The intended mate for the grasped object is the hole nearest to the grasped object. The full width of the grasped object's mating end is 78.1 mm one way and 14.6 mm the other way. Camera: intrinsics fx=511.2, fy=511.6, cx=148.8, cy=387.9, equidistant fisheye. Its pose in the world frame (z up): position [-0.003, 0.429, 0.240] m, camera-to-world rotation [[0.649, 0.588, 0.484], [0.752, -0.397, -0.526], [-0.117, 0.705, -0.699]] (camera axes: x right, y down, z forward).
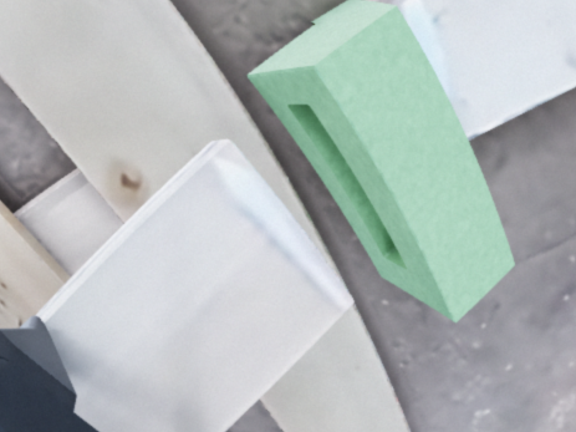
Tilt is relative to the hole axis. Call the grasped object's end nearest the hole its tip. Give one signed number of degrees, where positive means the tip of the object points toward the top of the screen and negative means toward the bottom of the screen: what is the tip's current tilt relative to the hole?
4

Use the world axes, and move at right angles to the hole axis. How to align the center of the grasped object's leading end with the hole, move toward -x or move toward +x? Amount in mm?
+x, 12.4 mm

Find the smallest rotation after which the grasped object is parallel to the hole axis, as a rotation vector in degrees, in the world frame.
[7, 0, -1]

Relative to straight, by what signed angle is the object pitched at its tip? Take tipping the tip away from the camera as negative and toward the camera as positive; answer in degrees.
-6°

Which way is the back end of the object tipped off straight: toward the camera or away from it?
The back end is tipped toward the camera.

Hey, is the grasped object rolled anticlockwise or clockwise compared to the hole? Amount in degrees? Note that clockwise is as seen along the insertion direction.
Anticlockwise, 2°

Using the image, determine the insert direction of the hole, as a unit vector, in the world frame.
[0.00, 0.92, -0.39]

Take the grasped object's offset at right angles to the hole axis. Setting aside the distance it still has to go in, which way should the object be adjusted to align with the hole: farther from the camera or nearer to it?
Farther

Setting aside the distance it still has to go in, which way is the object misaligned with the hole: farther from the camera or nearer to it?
Nearer

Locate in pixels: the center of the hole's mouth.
(352, 189)

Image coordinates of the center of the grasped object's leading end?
(292, 222)

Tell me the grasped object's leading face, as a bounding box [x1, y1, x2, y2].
[216, 136, 356, 302]

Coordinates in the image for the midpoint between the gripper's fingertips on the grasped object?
(110, 400)

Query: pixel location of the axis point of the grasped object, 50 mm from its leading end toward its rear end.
(193, 321)

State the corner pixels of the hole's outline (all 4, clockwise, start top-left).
(286, 104), (308, 104), (408, 270), (384, 257)

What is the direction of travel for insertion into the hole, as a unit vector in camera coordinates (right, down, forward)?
[0.74, -0.64, -0.21]

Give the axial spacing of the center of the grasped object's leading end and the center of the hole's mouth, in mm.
32.0 mm

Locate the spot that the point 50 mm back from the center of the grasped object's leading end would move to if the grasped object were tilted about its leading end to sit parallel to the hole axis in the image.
(186, 314)

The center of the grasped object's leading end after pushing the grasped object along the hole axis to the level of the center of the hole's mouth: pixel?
(355, 168)
